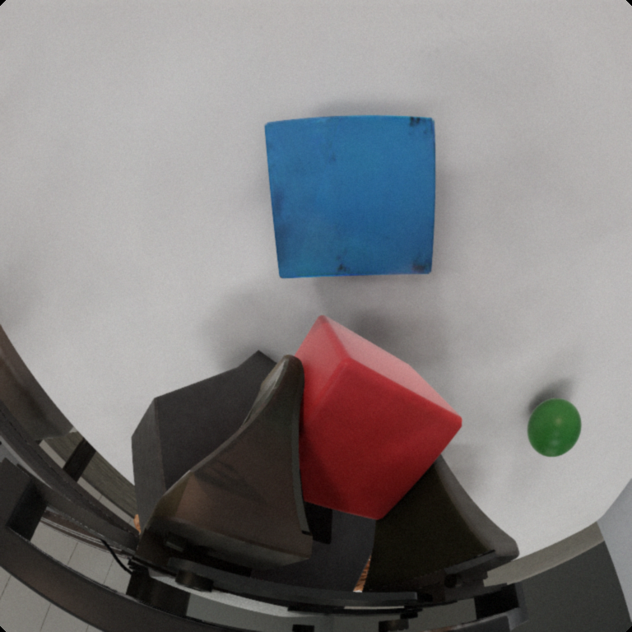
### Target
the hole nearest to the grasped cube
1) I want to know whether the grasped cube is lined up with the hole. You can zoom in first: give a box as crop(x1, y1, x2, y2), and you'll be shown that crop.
crop(160, 280, 500, 620)
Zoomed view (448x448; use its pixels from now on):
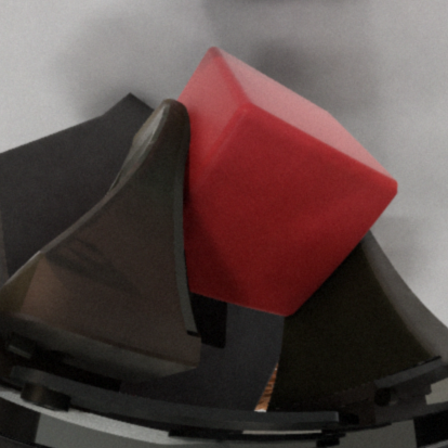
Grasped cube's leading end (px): (205, 242)
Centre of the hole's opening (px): (171, 260)
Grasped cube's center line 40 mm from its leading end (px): (282, 139)
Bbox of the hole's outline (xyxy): [85, 169, 229, 350]
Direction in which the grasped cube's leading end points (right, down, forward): [-0.53, 0.84, 0.15]
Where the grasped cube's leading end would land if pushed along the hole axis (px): (167, 263)

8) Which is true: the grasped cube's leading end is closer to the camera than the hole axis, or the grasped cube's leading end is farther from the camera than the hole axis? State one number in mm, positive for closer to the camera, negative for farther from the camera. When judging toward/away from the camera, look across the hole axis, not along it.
+2.3

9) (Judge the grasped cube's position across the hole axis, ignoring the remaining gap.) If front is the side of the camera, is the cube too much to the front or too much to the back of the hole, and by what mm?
Too much to the front, 2.3 mm.

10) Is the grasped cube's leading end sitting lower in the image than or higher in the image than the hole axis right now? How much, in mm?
Lower, 0.4 mm

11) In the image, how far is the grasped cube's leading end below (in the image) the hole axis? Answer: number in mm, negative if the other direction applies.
+0.4

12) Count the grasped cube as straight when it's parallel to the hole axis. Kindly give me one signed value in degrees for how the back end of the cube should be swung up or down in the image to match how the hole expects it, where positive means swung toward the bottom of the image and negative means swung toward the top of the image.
+17.4°

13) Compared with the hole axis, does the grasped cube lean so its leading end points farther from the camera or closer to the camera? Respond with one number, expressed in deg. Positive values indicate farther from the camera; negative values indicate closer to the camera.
-8.1

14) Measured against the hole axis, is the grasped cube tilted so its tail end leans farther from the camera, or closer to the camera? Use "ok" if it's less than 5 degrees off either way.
Farther

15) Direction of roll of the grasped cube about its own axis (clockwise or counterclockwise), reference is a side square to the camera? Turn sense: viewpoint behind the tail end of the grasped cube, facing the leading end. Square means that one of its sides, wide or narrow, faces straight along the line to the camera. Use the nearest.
Counterclockwise
